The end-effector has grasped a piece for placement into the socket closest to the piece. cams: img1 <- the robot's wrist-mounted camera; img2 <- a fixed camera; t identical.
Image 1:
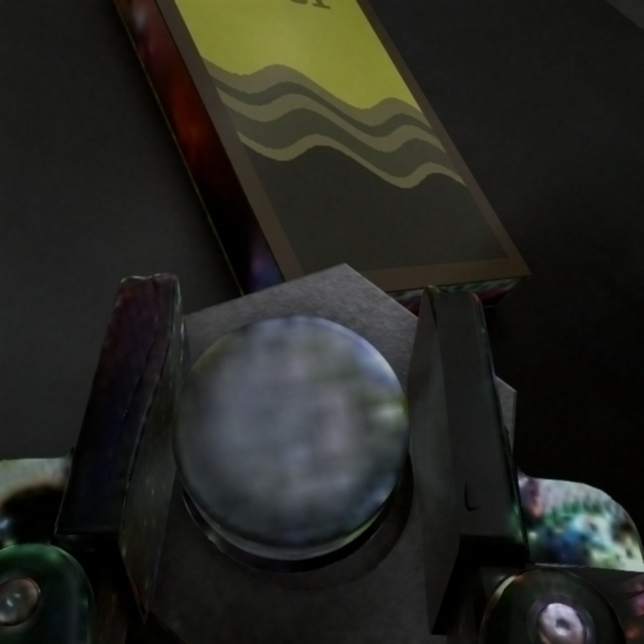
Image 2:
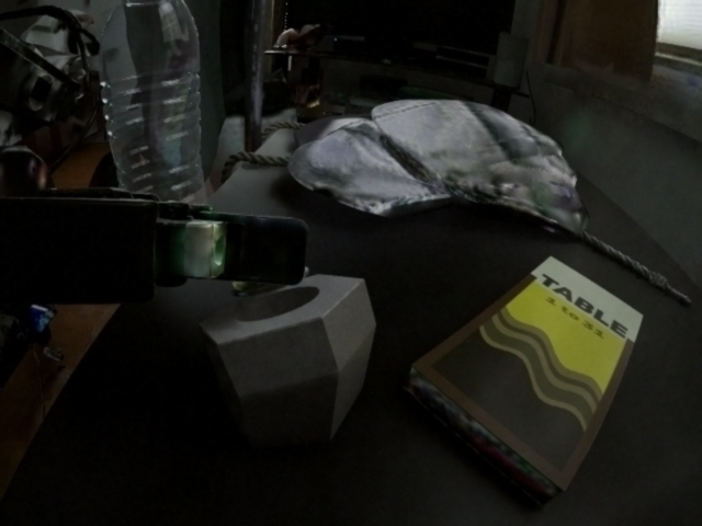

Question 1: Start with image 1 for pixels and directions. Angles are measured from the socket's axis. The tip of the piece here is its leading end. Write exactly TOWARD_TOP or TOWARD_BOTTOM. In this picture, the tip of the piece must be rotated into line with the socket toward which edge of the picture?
TOWARD_TOP
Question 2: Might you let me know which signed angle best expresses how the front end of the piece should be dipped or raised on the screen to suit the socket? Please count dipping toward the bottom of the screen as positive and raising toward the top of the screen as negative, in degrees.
-2°
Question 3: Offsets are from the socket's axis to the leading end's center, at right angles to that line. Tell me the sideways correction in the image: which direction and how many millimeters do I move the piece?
Right, 2.9 mm
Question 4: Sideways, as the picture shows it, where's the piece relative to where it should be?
Too far left
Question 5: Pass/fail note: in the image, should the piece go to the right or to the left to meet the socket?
To the right
